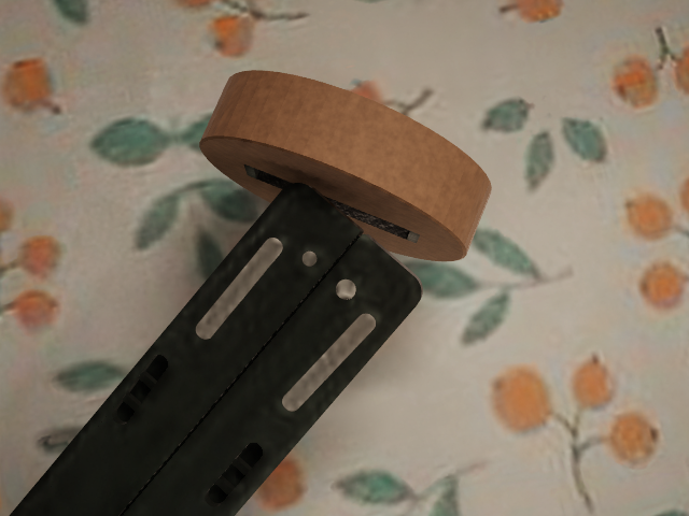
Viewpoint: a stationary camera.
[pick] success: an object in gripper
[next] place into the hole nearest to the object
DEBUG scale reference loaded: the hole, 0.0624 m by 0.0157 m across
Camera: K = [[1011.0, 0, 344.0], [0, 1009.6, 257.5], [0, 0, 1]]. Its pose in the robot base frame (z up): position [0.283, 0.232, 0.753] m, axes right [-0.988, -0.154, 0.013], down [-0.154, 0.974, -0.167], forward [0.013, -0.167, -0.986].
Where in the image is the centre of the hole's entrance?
x=331, y=204
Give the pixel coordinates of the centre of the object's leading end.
x=364, y=231
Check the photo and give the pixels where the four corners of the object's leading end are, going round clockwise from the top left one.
x=301, y=179, x=307, y=181, x=425, y=282, x=423, y=284
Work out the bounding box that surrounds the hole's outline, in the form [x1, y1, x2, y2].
[253, 168, 409, 239]
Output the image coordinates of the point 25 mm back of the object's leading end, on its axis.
x=317, y=286
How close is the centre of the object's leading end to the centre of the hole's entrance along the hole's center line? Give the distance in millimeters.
10.5 mm
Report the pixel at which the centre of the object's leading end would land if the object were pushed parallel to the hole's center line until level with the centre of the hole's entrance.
x=375, y=204
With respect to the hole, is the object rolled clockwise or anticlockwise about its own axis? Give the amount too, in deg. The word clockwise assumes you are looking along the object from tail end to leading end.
Anticlockwise, 1°
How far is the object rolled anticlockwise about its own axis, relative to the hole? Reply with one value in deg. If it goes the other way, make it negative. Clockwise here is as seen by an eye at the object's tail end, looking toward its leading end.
1
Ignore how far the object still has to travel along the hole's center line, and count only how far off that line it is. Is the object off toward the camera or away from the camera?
toward the camera
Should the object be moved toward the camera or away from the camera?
away from the camera
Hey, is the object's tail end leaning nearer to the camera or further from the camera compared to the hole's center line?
Further
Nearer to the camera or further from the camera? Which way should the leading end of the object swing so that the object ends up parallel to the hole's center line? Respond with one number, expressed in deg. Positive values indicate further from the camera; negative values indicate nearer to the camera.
15
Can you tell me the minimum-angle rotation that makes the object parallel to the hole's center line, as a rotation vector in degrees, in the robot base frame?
[13, -3, 19]
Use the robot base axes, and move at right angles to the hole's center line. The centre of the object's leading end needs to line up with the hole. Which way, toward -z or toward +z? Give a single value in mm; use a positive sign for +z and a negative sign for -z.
-27.8
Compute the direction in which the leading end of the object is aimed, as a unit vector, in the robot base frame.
[-0.52, -0.82, 0.23]
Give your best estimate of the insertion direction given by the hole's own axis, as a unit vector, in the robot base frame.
[-0.23, -0.97, 0.00]
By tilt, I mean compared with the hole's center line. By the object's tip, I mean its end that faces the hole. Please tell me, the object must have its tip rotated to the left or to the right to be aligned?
To the left.
